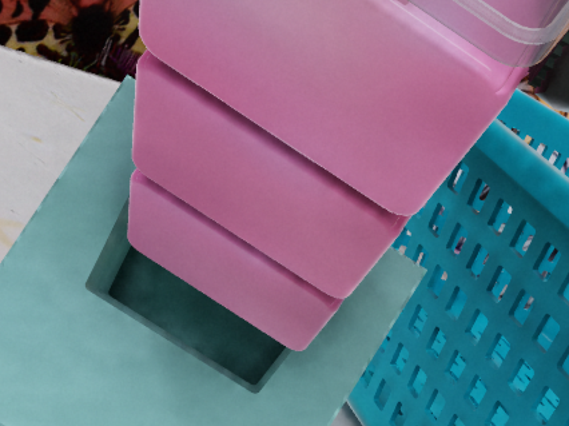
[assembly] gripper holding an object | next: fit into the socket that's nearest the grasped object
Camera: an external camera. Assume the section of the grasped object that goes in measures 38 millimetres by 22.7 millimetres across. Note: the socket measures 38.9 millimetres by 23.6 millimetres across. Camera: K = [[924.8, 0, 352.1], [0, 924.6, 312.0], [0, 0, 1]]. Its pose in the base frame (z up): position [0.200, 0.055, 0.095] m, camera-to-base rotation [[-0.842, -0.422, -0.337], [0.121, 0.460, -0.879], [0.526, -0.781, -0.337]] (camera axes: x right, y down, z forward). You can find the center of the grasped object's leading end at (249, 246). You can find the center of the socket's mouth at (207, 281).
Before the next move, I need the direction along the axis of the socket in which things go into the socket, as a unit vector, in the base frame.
[-0.25, -0.88, -0.41]
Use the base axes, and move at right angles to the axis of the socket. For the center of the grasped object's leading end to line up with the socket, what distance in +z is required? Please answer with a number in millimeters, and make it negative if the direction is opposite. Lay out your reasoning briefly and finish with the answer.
Move right ≈ -7.0 mm, along [-0.88, 0.02, 0.48]
Move down in the image ≈ 5.6 mm, along [-0.41, 0.48, -0.77]
z: -7.0 × 0.48 + 5.6 × -0.77 = -7.7 mm
=> -7.7
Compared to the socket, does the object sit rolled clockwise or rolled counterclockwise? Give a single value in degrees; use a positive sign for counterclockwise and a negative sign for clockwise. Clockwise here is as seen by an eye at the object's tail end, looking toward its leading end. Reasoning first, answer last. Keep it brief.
Across its leading end, its midline runs from (166, 192) to (332, 300)
Matched to the socket, that would run from (165, 193) to (332, 299)
So it's rolled about 1° clockwise
=> -1
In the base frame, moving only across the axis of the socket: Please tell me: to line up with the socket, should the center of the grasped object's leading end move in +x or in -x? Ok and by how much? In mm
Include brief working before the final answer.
Move right ≈ -7.0 mm, along [-0.88, 0.02, 0.48]
Move down in the image ≈ 5.6 mm, along [-0.41, 0.48, -0.77]
x: -7.0 × -0.88 + 5.6 × -0.41 = 3.9 mm
=> 3.9 mm +x
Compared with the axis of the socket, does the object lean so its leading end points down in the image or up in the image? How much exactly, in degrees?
15° down
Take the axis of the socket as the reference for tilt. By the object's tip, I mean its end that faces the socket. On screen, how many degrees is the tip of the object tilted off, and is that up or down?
15°, down
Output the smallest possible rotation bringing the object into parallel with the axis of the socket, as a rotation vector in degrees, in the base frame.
[-16, 4, 1]
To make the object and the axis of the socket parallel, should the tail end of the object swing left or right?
left
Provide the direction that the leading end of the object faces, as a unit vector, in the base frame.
[-0.22, -0.72, -0.66]
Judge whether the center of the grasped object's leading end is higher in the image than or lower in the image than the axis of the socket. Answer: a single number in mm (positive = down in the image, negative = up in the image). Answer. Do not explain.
-5.6
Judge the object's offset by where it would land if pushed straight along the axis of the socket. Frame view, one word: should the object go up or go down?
down
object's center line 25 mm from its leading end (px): (276, 186)
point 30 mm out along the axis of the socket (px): (198, 269)
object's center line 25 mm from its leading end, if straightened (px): (250, 230)
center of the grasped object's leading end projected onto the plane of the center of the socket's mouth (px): (249, 249)
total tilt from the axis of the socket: 17°
